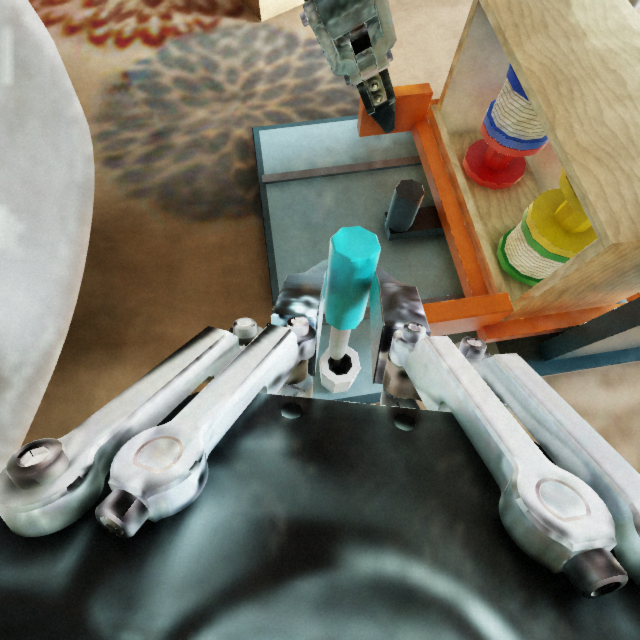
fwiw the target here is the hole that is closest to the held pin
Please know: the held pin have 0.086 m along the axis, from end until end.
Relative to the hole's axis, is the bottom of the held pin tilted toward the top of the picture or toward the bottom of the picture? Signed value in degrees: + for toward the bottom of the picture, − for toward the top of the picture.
14
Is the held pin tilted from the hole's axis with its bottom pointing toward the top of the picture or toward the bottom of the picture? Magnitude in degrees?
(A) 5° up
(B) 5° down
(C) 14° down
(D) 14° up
C
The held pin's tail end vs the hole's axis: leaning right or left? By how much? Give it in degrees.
2° right
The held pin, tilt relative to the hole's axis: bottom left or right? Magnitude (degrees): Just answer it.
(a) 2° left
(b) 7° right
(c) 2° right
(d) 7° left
a
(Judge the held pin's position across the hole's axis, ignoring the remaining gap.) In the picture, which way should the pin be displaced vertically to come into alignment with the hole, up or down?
Down
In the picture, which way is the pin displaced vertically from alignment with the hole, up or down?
Up
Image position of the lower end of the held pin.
(336, 355)
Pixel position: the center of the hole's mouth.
(340, 363)
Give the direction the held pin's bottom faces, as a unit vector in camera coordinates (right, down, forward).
[-0.04, 0.55, 0.83]
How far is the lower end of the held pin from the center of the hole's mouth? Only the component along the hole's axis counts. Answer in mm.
Hard to tell from nearly end-on: about 0 to 18 mm. A look from the side would help.
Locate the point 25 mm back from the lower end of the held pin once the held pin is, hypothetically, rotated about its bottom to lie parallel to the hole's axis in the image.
(338, 343)
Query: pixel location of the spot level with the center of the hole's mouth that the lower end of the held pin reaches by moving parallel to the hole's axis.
(336, 357)
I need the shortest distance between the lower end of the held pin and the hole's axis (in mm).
4
